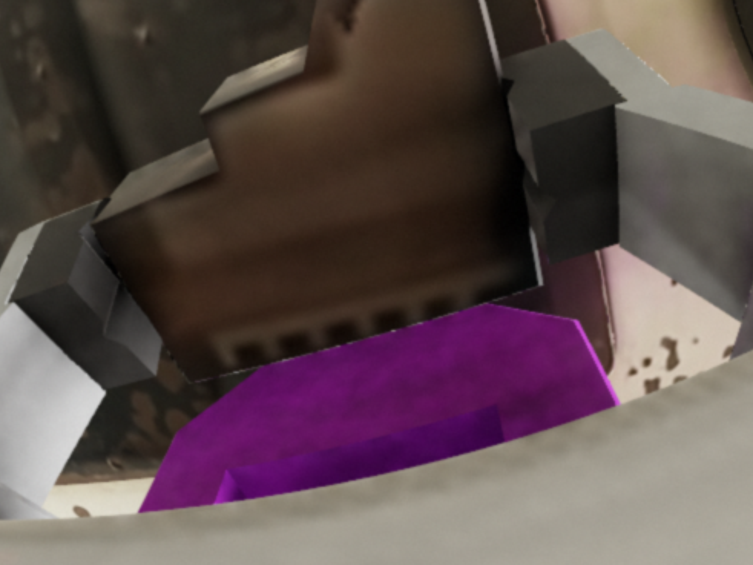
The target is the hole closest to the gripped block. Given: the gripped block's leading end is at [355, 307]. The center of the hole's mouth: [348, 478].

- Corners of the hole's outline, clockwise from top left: [226, 469], [496, 404], [512, 478], [201, 538]
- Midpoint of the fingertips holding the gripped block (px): [305, 169]
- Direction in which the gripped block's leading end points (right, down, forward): [0.32, 0.84, 0.43]
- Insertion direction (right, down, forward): [0.36, 0.89, 0.29]
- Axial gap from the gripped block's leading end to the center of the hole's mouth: 27.1 mm
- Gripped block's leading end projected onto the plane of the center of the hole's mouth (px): [419, 446]
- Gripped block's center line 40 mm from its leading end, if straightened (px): [233, 25]
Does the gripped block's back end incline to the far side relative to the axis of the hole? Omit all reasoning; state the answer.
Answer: No
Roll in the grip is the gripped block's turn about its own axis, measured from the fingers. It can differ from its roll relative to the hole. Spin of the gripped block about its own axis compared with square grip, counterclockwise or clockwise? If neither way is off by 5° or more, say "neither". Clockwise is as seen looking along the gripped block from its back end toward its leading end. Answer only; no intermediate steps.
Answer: neither
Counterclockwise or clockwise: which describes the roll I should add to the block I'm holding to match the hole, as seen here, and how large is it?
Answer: Clockwise, 2.5°.
